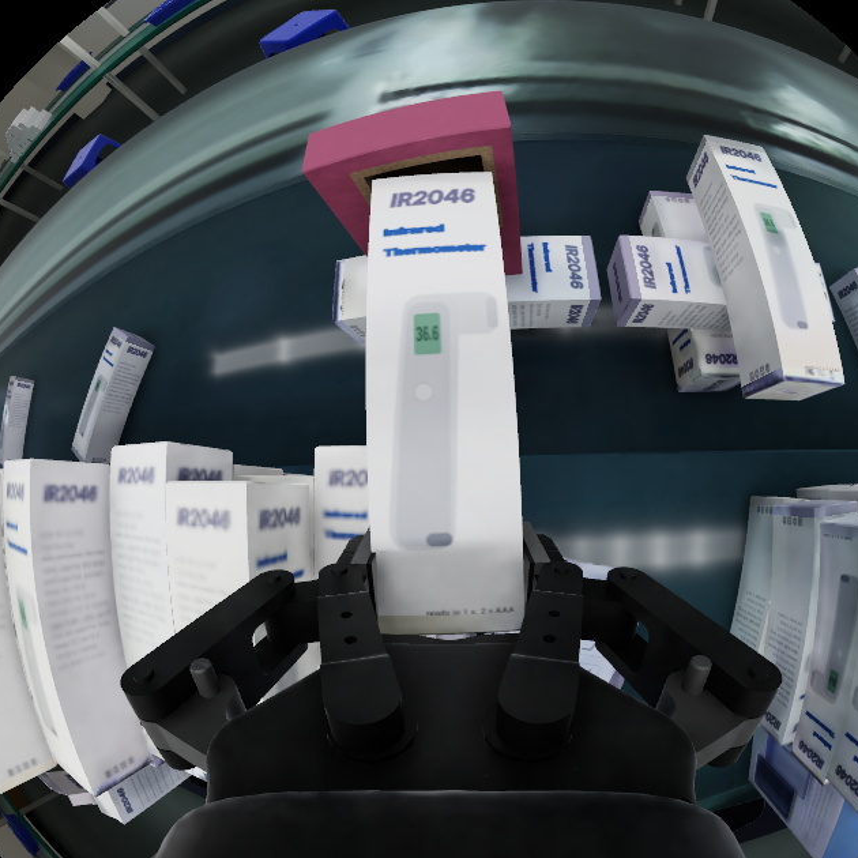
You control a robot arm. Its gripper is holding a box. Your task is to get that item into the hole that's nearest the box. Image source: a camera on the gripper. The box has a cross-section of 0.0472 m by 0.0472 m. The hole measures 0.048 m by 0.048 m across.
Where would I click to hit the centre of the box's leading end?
[435, 207]

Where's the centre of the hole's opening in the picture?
[434, 199]

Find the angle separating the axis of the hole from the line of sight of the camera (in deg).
48 degrees

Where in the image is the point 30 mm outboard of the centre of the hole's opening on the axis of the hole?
[437, 251]

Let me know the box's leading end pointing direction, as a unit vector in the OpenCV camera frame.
[-0.04, -1.00, 0.03]

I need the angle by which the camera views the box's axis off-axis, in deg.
50 degrees

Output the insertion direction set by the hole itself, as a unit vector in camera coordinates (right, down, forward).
[-0.06, -1.00, 0.04]

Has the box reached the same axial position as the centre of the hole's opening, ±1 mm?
no

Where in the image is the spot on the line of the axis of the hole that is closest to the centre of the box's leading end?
[434, 205]

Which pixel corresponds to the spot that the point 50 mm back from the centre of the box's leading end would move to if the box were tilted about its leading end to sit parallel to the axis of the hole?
[440, 301]

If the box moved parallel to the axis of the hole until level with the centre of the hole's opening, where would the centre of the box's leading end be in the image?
[434, 202]

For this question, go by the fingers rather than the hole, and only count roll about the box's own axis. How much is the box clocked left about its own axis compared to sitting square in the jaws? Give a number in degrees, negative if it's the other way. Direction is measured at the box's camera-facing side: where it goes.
1

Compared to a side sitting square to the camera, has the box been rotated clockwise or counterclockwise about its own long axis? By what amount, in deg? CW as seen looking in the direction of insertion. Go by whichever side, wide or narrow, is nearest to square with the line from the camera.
counterclockwise, 2 degrees

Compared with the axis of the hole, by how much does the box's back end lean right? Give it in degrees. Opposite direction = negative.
-1

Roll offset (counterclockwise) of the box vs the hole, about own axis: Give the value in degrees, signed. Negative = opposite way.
-9

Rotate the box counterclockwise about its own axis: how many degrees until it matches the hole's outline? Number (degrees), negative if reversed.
9

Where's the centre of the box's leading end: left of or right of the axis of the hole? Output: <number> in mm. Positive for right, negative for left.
0

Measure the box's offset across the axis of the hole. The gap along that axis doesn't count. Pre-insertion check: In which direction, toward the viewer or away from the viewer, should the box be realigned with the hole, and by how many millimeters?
Toward the viewer, 2 mm

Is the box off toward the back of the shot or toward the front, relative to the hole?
Toward the back

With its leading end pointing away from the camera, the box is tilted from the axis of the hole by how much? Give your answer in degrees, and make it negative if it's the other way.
0

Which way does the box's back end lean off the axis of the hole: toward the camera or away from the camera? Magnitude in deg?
0 degrees

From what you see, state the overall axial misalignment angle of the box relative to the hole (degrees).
1 degree
